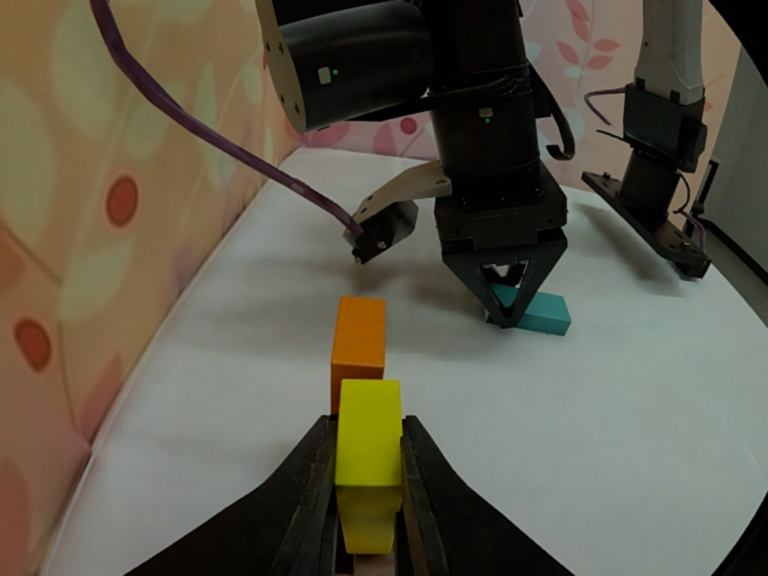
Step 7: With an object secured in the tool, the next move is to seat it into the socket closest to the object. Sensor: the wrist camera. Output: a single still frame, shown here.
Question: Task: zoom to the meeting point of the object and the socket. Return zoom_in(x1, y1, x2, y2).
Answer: zoom_in(240, 326, 490, 576)
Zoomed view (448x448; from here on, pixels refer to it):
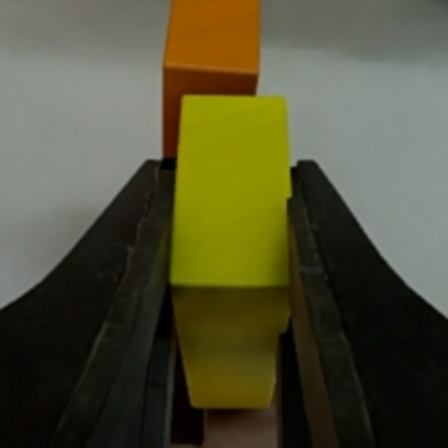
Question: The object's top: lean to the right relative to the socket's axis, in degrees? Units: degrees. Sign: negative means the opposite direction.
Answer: -3.7
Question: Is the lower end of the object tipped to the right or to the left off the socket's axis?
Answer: Right
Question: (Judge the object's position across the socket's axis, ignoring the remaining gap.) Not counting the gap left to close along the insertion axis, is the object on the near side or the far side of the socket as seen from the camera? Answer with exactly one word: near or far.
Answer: far
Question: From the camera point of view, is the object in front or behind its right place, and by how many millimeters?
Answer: Behind, 7 mm
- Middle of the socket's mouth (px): [168, 371]
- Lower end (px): [230, 339]
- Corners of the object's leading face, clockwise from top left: [195, 274], [266, 275], [269, 408], [191, 408]
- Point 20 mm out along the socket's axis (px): [167, 339]
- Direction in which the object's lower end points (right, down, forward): [-0.04, 0.81, 0.59]
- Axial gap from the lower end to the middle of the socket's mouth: 3 mm
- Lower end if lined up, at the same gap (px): [168, 366]
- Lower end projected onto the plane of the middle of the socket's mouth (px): [229, 344]
